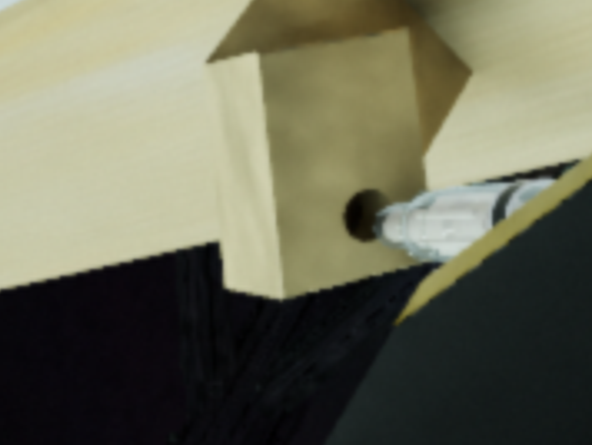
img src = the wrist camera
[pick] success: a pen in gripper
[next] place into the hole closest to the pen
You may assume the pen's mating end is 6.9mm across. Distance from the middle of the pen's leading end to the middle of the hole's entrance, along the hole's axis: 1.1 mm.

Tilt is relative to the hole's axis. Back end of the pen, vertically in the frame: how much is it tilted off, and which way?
1.7°, up

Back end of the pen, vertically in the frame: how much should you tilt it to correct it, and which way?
1.7°, down
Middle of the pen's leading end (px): [392, 226]

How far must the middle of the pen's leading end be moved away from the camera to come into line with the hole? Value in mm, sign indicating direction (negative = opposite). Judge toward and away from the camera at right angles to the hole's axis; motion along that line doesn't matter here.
-3.9

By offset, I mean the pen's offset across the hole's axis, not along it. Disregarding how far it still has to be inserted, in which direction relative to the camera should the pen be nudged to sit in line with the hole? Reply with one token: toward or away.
toward
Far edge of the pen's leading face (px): [411, 227]
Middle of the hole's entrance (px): [368, 215]
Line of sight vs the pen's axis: 20.6°
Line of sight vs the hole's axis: 20.0°
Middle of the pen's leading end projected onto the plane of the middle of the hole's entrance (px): [389, 225]
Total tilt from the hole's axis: 1.8°
